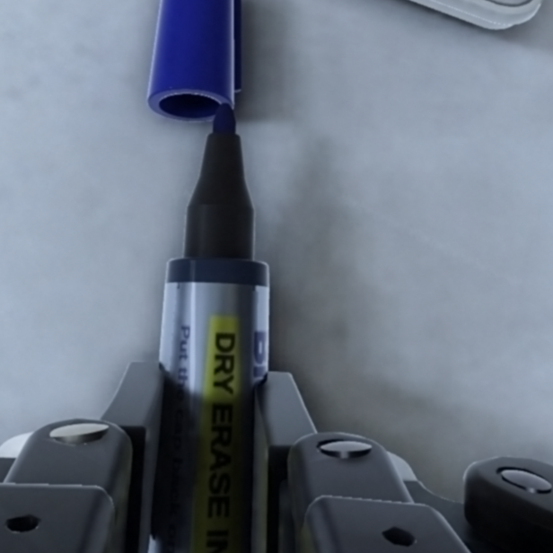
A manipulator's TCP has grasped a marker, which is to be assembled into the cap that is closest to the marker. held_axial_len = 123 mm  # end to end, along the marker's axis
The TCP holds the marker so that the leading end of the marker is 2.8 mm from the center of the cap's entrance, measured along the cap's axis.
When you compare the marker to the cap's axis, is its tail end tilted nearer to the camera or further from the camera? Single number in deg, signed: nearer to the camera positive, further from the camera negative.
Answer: -5
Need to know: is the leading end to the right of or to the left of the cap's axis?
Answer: right
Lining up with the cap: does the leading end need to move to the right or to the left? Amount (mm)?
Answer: 7.2 mm left
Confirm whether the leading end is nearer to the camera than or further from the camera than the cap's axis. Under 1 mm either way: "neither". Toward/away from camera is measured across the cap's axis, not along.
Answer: nearer
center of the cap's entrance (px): (190, 106)
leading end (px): (225, 102)
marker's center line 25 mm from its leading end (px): (219, 232)
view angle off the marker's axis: 72 deg
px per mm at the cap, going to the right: 4.7
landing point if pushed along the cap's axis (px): (225, 89)
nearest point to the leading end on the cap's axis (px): (189, 118)
